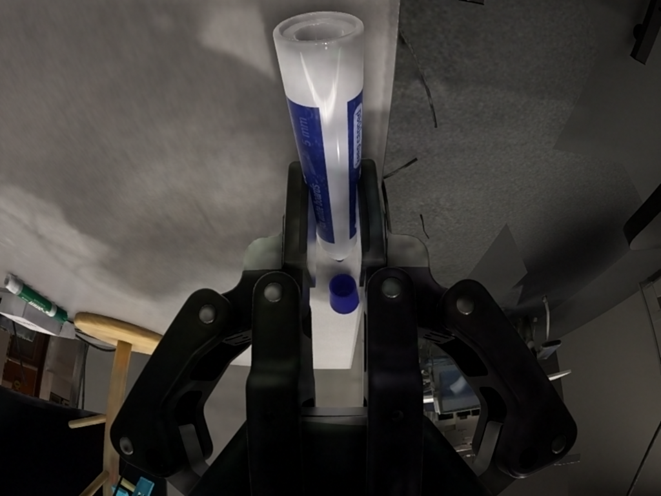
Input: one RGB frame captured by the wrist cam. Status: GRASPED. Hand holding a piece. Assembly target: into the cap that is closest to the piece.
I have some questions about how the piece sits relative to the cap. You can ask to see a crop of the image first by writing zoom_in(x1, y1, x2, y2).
zoom_in(280, 230, 390, 340)
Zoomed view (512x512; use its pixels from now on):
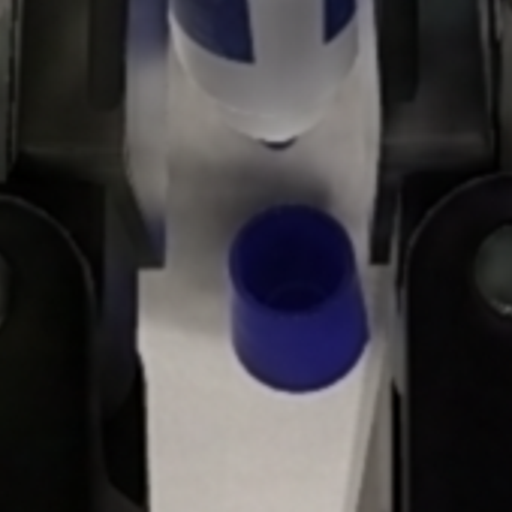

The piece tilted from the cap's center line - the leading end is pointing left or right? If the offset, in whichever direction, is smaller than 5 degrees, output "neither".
neither

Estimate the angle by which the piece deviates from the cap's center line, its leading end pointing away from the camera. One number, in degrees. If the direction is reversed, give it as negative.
+6.1

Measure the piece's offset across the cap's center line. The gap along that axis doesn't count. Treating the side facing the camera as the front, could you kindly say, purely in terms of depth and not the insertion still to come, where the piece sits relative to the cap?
Behind it

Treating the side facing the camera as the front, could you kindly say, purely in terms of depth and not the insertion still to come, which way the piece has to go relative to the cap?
Toward the front
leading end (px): (280, 138)
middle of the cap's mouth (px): (291, 259)
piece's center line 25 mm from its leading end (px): (271, 29)
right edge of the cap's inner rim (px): (347, 253)
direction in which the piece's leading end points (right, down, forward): [0.06, 0.43, 0.90]
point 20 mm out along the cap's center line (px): (283, 183)
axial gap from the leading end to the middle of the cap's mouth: 24.3 mm
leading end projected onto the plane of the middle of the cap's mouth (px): (290, 236)
